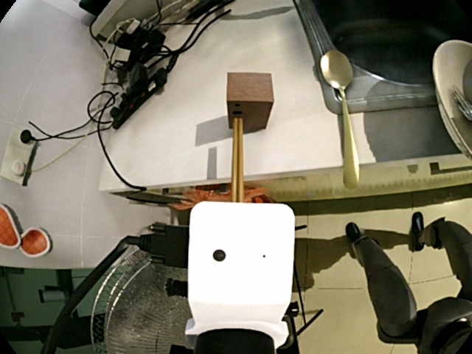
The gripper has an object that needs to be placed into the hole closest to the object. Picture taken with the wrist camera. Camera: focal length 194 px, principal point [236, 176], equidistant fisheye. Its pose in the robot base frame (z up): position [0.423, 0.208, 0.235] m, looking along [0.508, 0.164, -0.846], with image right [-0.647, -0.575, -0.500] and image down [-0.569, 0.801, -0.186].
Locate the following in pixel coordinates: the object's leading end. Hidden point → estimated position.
[238, 118]

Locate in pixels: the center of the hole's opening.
[237, 112]

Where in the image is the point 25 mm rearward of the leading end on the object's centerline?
[237, 138]

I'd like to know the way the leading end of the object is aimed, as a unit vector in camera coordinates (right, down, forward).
[0.01, -0.98, 0.19]

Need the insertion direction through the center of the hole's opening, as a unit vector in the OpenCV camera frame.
[0.00, -0.98, 0.21]

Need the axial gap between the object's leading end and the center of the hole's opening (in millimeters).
8.5

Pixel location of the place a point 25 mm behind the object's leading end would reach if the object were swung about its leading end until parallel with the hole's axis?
[238, 138]

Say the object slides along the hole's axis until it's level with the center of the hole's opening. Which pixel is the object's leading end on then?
[238, 112]

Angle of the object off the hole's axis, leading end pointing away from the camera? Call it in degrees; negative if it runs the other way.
-1

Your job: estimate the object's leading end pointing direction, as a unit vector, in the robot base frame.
[0.65, -0.76, 0.02]

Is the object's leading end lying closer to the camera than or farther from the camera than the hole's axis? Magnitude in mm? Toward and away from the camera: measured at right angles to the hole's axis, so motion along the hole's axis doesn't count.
Unclear from this view: somewhere between 7.0 mm closer and 3.0 mm farther. A closer look or another angle would help.

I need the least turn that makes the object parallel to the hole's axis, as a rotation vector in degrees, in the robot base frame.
[1, 1, 1]
